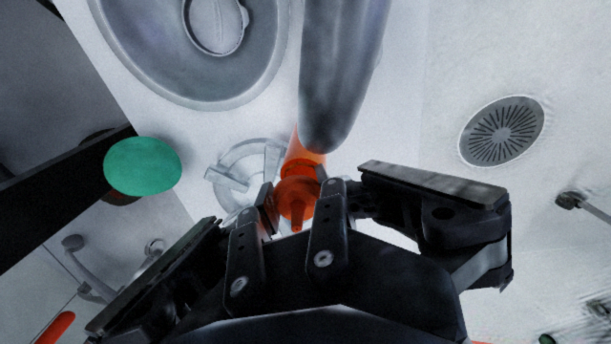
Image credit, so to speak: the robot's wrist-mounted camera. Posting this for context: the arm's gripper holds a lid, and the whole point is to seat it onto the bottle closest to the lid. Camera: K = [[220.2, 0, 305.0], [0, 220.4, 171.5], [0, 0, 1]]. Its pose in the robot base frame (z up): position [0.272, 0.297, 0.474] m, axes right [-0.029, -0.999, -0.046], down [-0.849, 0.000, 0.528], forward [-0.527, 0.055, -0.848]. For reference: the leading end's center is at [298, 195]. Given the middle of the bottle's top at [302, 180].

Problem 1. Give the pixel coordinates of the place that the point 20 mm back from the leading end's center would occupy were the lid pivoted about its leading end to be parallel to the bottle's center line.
[295, 215]
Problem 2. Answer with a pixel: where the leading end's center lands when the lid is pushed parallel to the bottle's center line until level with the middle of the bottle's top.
[299, 183]
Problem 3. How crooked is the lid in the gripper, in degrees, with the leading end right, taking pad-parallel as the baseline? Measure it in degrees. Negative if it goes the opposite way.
3.9
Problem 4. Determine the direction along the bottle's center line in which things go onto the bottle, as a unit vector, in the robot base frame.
[0.00, 0.00, -1.00]
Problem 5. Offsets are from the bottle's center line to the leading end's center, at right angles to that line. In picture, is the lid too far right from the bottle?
No
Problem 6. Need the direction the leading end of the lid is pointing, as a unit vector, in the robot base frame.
[0.01, 0.09, -1.00]
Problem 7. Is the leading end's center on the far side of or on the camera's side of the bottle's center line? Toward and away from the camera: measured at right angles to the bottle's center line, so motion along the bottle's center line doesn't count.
Far side
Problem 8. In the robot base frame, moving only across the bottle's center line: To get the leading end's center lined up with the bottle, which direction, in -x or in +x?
+x
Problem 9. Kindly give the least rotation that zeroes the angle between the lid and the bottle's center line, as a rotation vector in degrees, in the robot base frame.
[-5, 0, 0]
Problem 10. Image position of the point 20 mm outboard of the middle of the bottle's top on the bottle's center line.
[300, 197]
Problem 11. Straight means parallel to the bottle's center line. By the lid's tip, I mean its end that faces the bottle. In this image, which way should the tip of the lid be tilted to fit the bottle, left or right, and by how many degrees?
Right, 5.1 degrees
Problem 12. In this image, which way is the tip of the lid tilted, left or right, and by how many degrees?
Left, 5.1 degrees
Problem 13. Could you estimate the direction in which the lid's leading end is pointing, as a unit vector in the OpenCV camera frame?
[-0.04, -0.53, 0.85]
